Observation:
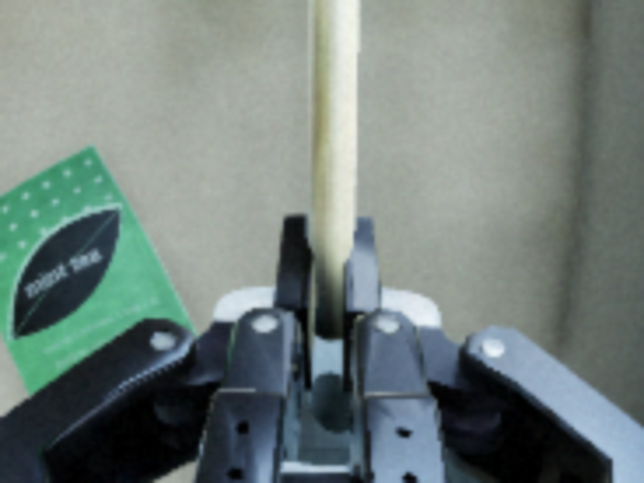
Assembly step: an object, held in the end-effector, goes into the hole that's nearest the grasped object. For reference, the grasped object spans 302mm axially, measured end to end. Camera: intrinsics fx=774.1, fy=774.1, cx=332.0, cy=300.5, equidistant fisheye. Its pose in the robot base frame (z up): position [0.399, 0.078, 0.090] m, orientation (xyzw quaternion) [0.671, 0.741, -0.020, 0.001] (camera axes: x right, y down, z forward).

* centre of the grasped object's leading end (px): x=329, y=328
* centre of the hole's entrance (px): x=333, y=401
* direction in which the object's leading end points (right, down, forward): [-0.01, 0.95, 0.32]
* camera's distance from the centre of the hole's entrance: 18.6 cm
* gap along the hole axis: 20 mm
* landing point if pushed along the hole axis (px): x=323, y=400
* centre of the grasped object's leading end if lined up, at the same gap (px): x=340, y=329
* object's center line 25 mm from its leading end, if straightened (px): x=338, y=226

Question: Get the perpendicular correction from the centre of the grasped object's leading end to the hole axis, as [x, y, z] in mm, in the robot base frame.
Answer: [-0.1, 2.3, -0.2]

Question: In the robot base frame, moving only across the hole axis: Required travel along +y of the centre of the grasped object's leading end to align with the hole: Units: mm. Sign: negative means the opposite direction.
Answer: 2

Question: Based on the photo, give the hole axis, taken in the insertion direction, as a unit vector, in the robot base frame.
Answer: [0.88, 0.00, -0.47]

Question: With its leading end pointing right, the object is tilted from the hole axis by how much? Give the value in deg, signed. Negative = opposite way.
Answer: 4

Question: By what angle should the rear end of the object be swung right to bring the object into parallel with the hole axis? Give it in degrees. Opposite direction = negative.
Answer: 4

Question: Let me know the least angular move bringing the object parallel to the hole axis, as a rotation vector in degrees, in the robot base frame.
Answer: [-2, 8, -4]

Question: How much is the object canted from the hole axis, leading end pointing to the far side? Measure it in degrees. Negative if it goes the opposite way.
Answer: -8

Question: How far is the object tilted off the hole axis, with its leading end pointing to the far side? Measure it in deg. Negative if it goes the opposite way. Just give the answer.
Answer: -8
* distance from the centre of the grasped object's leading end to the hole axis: 2 mm
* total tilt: 9 degrees
